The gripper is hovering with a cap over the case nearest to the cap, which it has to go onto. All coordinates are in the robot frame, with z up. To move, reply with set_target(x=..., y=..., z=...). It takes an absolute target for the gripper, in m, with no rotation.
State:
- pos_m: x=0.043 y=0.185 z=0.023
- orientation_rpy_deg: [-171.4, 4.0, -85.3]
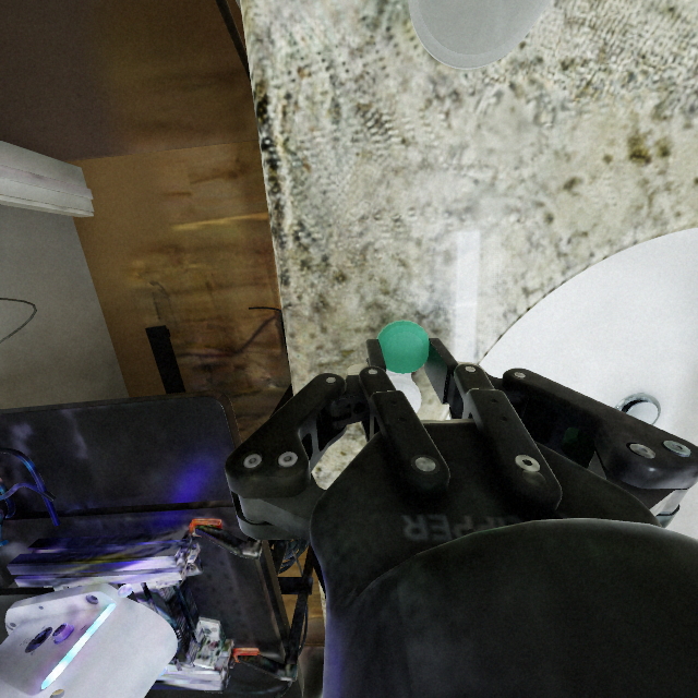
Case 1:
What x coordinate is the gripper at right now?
0.043 m

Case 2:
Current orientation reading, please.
[-171.4, 4.0, -85.3]
